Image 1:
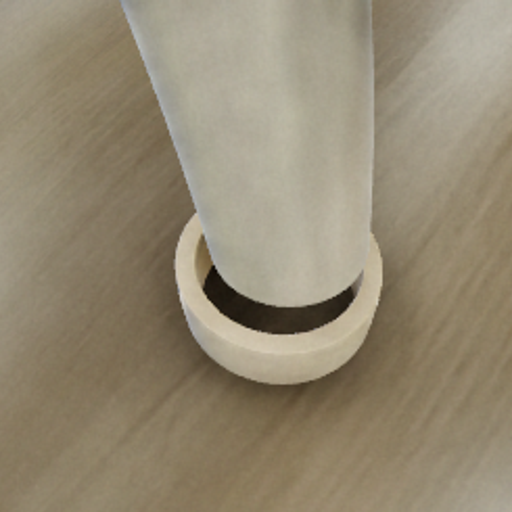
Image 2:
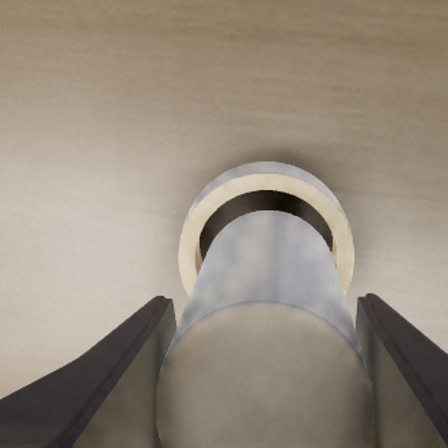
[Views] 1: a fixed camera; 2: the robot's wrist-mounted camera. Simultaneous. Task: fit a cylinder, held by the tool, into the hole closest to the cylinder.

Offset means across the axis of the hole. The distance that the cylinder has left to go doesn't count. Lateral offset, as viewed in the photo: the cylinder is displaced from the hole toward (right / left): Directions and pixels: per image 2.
Right

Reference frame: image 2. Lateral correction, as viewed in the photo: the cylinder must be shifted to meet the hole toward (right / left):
Left

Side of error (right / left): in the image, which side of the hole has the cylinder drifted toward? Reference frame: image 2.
Right

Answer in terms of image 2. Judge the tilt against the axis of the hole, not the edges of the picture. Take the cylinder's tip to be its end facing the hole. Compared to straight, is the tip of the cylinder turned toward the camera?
No

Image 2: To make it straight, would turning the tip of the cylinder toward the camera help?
Yes

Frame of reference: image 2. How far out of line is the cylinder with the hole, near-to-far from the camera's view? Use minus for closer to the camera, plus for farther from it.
+2 mm
